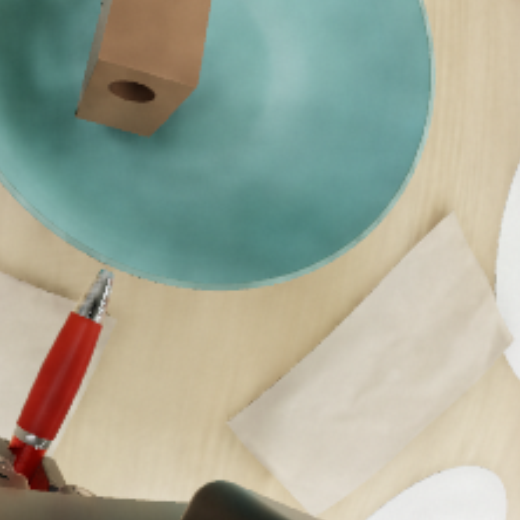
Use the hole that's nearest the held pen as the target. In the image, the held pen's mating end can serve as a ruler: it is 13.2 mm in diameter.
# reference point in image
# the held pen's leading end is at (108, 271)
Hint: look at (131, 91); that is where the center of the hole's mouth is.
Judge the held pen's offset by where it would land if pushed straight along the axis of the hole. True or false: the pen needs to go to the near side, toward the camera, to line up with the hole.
True

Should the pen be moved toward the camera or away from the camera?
toward the camera

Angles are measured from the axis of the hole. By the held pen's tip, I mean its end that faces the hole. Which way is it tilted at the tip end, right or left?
right

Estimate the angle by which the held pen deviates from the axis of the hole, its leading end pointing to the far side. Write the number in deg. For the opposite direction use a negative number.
-1

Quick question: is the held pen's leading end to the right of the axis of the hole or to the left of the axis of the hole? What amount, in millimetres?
right, 5 mm

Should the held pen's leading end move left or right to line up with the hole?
left
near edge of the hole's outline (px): (133, 81)
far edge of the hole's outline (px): (130, 100)
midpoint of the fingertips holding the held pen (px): (10, 471)
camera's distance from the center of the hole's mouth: 16.7 cm

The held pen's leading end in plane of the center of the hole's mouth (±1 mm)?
no
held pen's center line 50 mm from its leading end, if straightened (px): (69, 435)
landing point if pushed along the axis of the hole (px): (145, 98)
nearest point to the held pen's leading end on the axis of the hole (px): (93, 266)
